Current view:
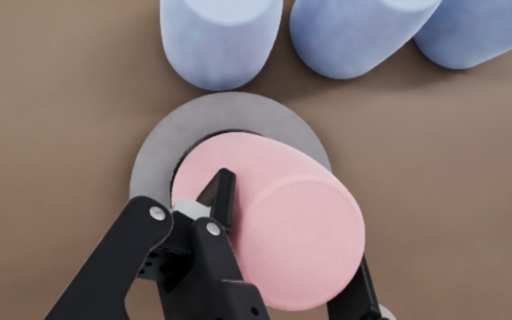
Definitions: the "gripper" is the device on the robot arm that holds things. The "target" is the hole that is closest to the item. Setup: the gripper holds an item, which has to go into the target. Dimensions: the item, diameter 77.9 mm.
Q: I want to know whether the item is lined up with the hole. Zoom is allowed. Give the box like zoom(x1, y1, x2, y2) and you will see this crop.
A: zoom(130, 100, 350, 320)
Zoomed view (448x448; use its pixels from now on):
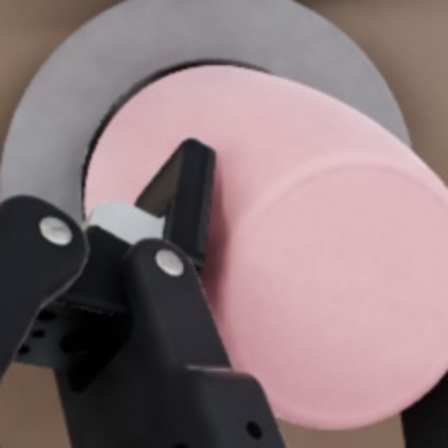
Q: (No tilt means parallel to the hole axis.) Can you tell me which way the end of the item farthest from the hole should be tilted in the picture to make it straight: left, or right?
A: Left
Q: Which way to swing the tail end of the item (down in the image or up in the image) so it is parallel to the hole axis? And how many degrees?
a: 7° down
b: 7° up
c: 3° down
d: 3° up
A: b
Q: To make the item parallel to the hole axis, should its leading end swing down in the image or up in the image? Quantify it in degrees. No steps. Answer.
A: Down, 7°
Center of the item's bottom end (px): (216, 196)
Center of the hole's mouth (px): (214, 191)
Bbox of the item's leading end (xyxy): [84, 65, 338, 323]
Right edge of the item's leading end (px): (338, 191)
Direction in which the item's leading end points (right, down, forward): [-0.29, -0.09, 0.95]
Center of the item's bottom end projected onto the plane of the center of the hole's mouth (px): (212, 193)
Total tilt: 11°
